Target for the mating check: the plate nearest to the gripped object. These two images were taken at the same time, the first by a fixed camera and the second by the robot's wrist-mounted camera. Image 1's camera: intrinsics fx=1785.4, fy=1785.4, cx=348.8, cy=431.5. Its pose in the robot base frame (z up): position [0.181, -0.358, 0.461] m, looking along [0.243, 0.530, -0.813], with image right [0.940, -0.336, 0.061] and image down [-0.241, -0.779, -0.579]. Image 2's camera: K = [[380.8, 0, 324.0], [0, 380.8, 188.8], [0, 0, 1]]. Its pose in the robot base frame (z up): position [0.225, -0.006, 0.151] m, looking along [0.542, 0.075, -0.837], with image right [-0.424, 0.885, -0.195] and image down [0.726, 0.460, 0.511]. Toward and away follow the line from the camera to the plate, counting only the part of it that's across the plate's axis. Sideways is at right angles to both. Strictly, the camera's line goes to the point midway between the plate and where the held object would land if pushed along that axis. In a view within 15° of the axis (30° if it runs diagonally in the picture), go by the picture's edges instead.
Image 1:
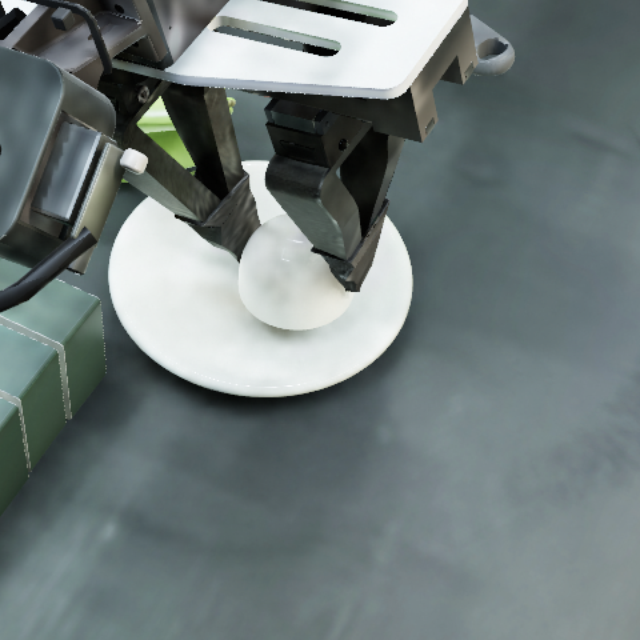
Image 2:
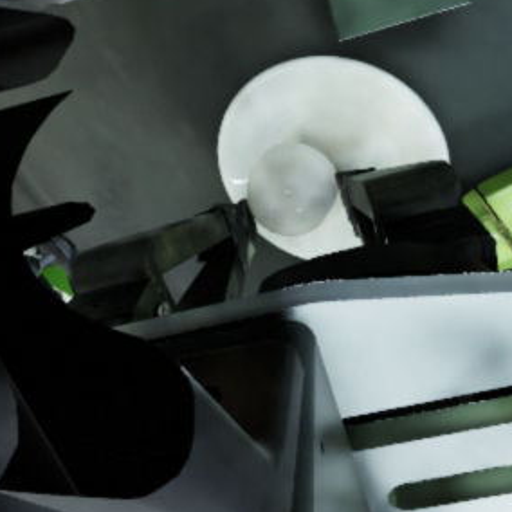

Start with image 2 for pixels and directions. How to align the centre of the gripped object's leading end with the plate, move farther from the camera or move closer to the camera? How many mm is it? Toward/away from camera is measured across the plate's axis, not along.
closer, 7 mm
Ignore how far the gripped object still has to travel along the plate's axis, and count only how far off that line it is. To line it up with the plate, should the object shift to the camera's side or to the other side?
the camera's side
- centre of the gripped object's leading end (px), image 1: (296, 286)
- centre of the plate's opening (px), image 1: (262, 271)
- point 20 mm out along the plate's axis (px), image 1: (264, 230)
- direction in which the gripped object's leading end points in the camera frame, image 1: [-0.04, 0.60, 0.80]
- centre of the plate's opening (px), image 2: (326, 177)
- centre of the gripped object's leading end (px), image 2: (295, 181)
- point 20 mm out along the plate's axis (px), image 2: (316, 202)
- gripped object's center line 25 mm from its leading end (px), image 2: (280, 214)
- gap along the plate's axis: 1 mm
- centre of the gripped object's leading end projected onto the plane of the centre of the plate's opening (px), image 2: (296, 180)
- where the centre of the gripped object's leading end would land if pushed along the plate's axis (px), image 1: (296, 289)
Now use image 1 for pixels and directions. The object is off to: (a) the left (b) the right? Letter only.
b
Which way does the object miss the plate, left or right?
right
